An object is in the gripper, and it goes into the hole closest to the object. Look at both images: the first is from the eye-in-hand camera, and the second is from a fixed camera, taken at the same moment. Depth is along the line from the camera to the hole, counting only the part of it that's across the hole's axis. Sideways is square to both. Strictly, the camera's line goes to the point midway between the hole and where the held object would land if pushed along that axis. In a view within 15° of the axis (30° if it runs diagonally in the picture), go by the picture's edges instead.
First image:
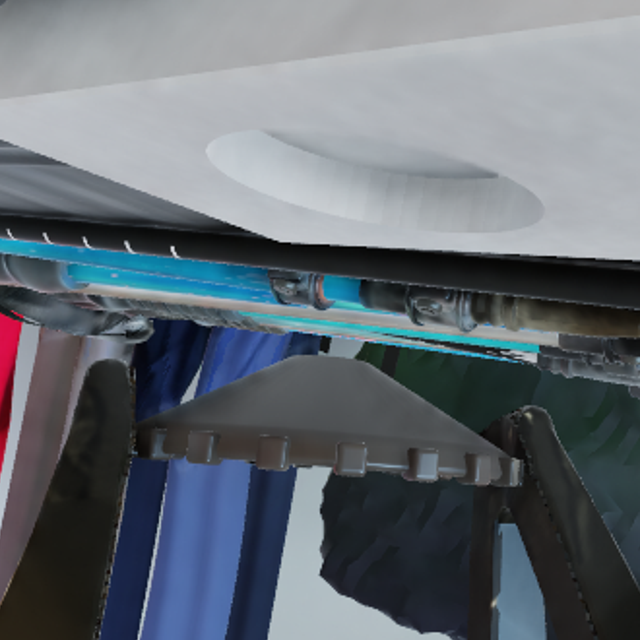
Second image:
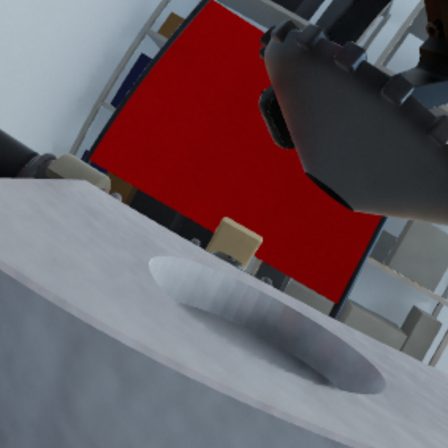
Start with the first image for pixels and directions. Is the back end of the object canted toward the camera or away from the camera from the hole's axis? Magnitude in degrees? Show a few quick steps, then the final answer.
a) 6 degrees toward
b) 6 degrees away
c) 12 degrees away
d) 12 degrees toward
If it were straight, the object would be seen about 89° from end-on
It's seen about 83° from end-on
Its back end leans 89 - 83 = 6° toward the camera, so its leading end points away from the camera
So: a
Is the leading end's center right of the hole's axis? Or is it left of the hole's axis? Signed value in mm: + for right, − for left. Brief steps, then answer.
Leading end at (330, 361), hole at (375, 190)
Gap along the axis ≈ 24.7 mm
Pushed straight in, it lands at (361, 187)
Its miss has a component of 14.1 px left
Scale that way ≈ 7.16 px/mm
Offset = 14.1 / 7.16 = 2.0 mm
So: -2.0
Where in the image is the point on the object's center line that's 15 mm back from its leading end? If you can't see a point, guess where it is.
(320, 471)
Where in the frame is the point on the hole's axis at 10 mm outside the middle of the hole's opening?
(362, 259)
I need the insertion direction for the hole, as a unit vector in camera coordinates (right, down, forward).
[0.18, -0.98, 0.05]
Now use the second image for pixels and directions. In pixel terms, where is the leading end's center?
(329, 192)
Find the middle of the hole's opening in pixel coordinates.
(269, 321)
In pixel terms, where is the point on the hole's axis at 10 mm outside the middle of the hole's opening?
(295, 270)
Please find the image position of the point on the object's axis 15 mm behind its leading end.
(382, 127)
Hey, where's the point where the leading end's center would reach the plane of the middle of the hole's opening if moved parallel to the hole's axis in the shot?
(262, 315)
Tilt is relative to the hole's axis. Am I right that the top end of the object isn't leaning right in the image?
No
